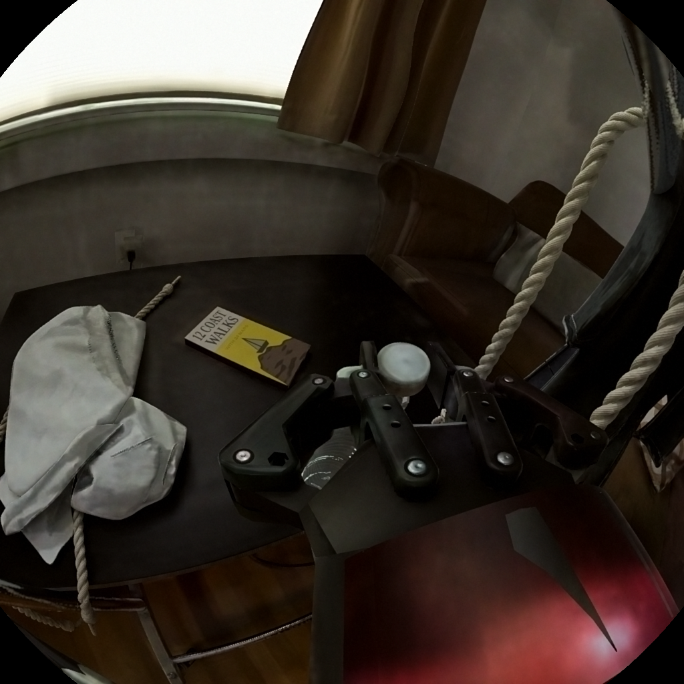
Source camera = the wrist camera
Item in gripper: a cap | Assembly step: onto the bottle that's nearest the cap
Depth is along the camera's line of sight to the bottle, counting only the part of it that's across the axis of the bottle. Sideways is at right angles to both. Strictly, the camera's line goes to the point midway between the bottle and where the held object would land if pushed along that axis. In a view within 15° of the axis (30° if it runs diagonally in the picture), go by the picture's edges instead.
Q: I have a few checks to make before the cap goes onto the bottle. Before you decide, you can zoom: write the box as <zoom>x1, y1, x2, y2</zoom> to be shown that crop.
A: <zoom>340, 320, 440, 420</zoom>
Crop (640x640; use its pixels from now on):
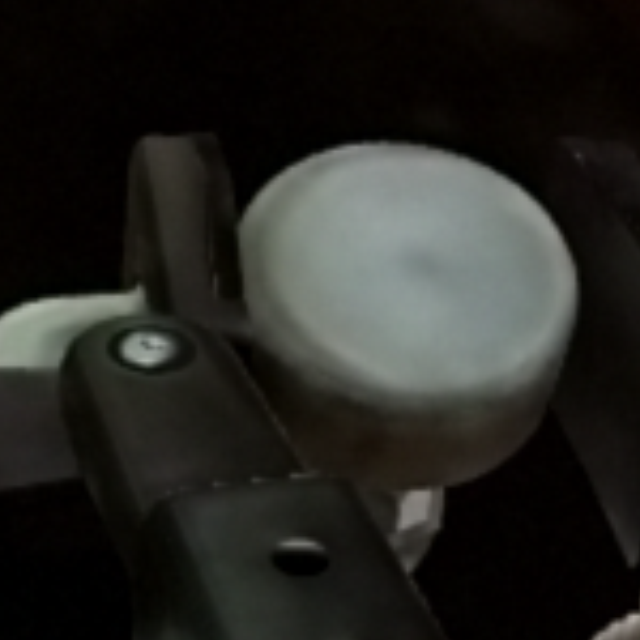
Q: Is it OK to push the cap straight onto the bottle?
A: Not yet. Tilt the cap's rear end 11° right and 12° away from the camera, pivoting on its bottom. Move the cap 5.3 mm away from the camera. Then push it straight on.
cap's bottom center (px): [387, 351]
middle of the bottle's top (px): [336, 453]
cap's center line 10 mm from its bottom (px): [404, 278]
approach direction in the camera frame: [-0.26, 0.72, 0.64]
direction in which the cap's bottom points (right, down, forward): [0.01, 0.69, 0.73]
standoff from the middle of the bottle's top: 18.8 mm
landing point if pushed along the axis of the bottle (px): [308, 482]
